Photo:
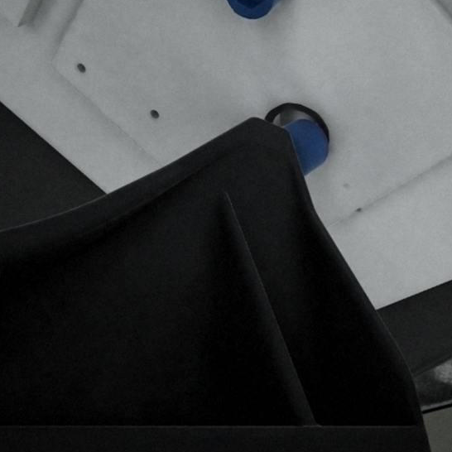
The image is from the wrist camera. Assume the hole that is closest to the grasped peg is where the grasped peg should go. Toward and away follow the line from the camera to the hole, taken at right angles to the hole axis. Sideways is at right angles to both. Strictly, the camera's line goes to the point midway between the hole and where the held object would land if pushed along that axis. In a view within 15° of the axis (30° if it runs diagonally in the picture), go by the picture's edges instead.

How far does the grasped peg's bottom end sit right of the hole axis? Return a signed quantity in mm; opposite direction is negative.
4.3
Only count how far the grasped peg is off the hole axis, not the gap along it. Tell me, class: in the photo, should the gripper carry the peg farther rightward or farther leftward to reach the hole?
It should carry it farther leftward.
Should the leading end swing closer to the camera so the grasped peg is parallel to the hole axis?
Yes
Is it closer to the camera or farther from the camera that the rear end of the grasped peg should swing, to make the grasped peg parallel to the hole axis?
Farther
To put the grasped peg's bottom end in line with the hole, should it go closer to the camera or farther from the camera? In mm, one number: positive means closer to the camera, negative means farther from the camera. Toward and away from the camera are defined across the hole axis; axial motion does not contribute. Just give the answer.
-2.5
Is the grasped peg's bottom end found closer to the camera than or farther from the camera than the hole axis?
Closer
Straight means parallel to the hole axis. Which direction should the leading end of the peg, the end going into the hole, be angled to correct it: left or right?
left
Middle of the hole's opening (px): (296, 134)
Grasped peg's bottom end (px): (306, 143)
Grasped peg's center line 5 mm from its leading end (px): (298, 148)
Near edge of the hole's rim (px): (307, 114)
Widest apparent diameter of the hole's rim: 53 px
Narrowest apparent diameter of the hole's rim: 43 px
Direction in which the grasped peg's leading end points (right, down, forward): [0.53, -0.32, 0.79]
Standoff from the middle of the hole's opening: 5.2 mm
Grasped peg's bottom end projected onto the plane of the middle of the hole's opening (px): (311, 135)
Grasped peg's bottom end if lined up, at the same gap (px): (291, 142)
